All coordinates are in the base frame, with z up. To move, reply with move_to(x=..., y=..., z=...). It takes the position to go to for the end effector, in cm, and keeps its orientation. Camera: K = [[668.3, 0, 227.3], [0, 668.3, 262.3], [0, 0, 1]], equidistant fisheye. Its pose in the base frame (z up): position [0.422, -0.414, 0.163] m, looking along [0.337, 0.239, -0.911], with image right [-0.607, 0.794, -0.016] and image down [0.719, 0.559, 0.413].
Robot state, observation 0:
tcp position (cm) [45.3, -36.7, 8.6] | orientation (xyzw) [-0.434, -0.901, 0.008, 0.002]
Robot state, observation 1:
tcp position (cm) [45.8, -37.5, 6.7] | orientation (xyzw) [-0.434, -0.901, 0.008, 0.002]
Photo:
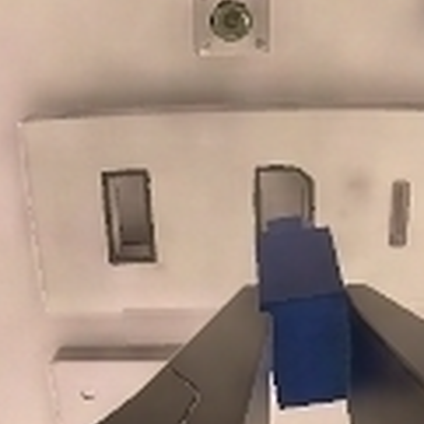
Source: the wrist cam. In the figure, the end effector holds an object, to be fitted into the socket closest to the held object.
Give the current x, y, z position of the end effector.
[45.8, -37.5, 6.7]

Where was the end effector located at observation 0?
[45.3, -36.7, 8.6]

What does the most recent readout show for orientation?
[-0.434, -0.901, 0.008, 0.002]
